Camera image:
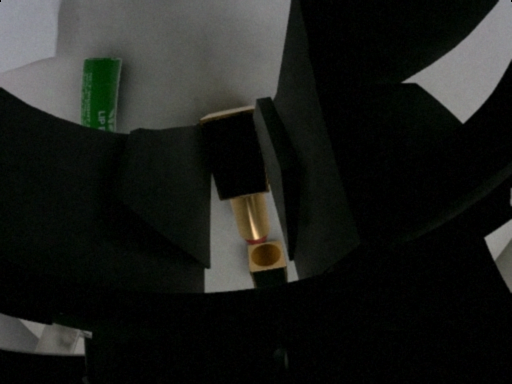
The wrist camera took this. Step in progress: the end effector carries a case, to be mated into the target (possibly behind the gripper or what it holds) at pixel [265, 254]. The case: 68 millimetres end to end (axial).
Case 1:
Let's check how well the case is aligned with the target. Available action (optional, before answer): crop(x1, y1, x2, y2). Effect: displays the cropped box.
crop(180, 120, 390, 330)
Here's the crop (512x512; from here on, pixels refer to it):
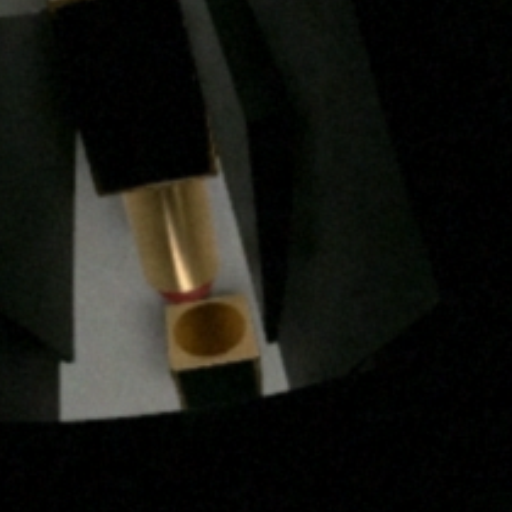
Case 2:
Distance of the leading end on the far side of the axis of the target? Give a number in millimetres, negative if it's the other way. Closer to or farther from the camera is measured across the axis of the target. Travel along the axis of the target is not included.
-6.4
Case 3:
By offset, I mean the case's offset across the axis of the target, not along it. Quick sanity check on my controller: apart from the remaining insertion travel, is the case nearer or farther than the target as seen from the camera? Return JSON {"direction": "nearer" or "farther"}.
{"direction": "nearer"}
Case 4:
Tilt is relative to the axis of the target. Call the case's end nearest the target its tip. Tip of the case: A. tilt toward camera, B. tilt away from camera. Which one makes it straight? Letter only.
B
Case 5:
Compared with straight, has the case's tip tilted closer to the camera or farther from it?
Closer to the camera.
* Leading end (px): (186, 287)
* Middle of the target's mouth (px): (209, 328)
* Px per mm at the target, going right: 3.8
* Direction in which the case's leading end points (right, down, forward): [0.18, 0.89, 0.43]
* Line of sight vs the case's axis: 53 degrees
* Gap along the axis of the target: 22.8 mm
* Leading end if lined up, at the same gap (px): (197, 265)
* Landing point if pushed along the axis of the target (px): (200, 349)
